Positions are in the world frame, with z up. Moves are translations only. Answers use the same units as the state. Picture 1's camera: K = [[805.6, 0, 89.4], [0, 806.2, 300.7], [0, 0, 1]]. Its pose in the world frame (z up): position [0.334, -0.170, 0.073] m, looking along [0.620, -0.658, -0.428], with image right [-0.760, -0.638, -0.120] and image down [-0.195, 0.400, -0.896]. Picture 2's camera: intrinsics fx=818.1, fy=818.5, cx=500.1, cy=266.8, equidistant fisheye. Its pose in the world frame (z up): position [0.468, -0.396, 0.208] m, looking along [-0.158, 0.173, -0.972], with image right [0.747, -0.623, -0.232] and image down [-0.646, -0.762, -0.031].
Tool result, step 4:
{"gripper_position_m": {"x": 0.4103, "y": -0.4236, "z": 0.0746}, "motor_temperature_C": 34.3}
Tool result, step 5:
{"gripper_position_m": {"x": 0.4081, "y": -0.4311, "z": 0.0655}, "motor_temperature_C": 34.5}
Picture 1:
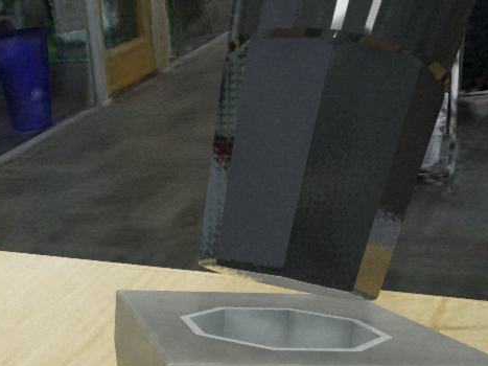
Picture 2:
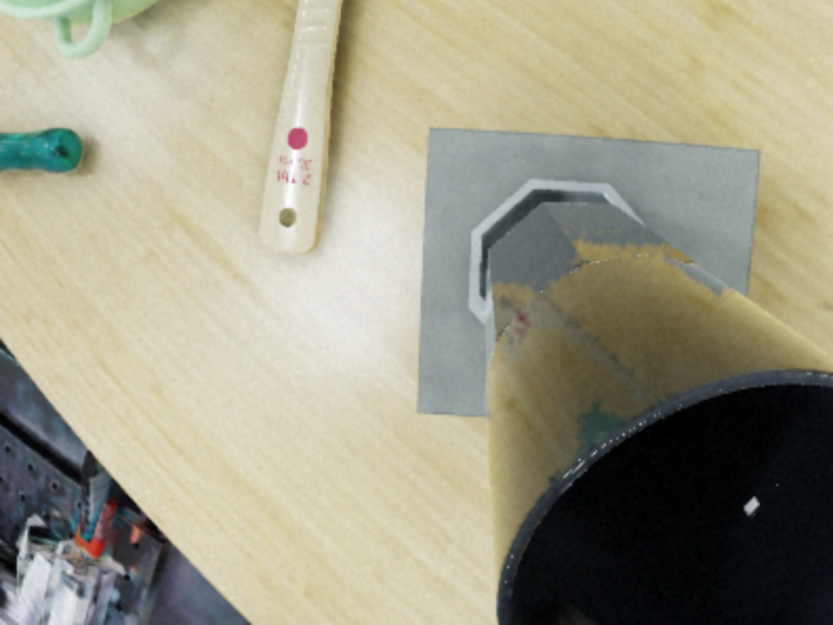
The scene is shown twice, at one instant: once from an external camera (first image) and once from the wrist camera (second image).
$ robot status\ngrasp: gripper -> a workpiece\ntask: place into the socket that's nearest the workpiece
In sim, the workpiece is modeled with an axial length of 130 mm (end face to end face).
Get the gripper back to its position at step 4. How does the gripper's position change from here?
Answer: {"x": 0.0022, "y": 0.0075, "z": 0.0091}
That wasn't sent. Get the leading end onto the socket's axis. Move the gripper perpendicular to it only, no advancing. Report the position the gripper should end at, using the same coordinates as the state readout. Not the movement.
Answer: {"x": 0.4075, "y": -0.4310, "z": 0.0656}
